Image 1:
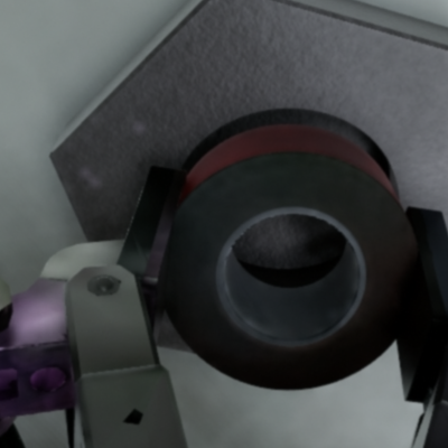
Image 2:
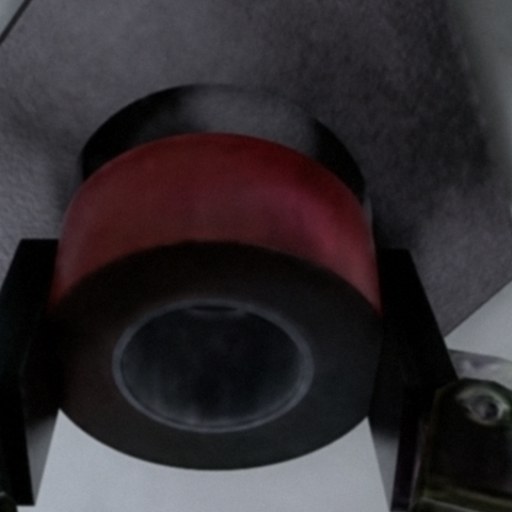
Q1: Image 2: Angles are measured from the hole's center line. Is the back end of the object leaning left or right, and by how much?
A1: Right, 3.5°

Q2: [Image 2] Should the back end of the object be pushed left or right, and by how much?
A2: Left, 3.5°

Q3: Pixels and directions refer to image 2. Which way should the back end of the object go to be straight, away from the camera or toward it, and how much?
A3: Toward the camera, 10.1 degrees.

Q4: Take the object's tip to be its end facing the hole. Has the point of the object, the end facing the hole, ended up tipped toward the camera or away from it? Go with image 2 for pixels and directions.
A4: Toward the camera
